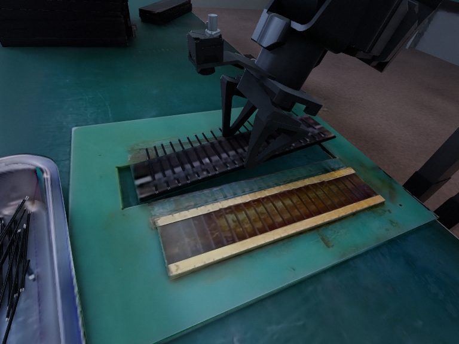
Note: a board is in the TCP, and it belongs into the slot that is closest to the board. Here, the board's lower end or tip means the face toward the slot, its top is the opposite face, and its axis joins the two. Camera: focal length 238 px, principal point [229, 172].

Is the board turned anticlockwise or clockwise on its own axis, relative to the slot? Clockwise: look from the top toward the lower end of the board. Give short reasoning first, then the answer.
Across its lower end, its midline runs from [134, 184] to [320, 126]
Matched to the slot, that would run from [134, 181] to [322, 127]
So it's rolled about 2° anticlockwise
Answer: Anticlockwise
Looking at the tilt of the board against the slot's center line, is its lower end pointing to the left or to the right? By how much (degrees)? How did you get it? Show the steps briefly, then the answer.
Lower end at [239, 151]
10 mm back along its center line: [239, 145]
If it were straight, that would be at [240, 145]
The difference has a component of 0.9 px to the left
At about 0.78 px/mm, that's 0.9 / 0.78 = 1.2 mm
Its top leans asin(1.2 / 10) = 7° that way, so its lower end points to the right
Answer: Right, 7 degrees
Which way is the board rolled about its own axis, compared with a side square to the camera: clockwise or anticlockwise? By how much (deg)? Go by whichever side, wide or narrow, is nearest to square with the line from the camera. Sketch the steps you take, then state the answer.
Across its lower end, its midline runs from [134, 184] to [320, 126]
Square to the camera, that would run from [138, 149] to [343, 153]
So it's rolled about 27° anticlockwise
Answer: Anticlockwise, 27 degrees
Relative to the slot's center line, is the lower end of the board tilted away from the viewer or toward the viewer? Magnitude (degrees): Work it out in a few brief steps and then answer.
If it were straight, the board would be seen about 51° from end-on
It's seen about 50° from end-on
Its top leans 51 - 50 = 1° toward the viewer, so its lower end points away from the viewer
Answer: Away, 1 degree
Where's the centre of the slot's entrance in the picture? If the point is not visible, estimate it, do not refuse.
[236, 161]
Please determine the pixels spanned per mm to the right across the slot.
0.7
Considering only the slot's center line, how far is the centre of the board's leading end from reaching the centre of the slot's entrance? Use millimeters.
18.7 mm
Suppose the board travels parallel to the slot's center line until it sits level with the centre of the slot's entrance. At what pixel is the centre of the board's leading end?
[237, 162]
